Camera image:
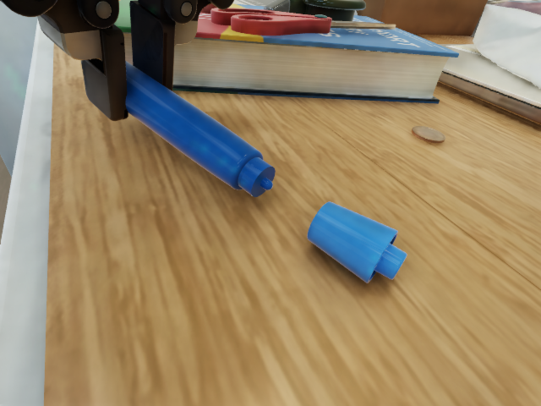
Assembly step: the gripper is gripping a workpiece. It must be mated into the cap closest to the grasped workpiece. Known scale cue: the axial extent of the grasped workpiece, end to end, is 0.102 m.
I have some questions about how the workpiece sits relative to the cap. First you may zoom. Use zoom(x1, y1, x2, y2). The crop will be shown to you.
zoom(160, 100, 350, 290)
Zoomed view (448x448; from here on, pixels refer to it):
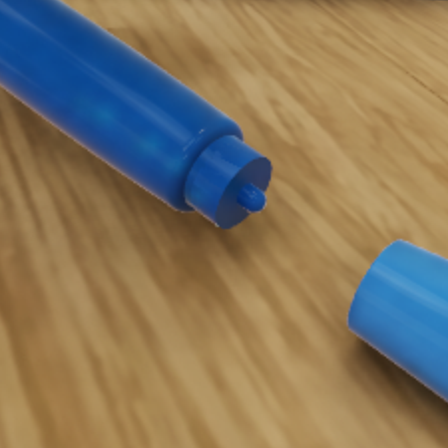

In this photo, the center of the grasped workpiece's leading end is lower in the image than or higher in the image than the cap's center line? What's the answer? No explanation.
Higher

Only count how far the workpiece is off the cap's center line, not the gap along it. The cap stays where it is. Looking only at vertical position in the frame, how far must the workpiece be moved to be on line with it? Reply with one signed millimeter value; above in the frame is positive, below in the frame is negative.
-1.7 mm

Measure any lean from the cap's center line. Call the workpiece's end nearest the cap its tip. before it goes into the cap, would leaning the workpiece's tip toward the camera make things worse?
no

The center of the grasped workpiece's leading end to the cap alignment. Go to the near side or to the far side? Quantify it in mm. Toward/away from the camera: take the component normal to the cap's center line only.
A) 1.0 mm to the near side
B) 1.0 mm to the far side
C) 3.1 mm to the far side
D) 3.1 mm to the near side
C

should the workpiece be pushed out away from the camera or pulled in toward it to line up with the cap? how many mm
pushed out away from the camera, 3.1 mm

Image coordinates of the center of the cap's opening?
(375, 285)

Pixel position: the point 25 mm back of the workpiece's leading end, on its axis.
(144, 123)

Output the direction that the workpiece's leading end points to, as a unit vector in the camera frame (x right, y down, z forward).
[0.75, 0.55, -0.37]

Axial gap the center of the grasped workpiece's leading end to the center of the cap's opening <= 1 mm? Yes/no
No

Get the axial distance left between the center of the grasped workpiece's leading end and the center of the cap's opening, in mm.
19.3

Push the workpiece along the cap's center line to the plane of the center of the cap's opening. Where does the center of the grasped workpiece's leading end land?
(376, 270)
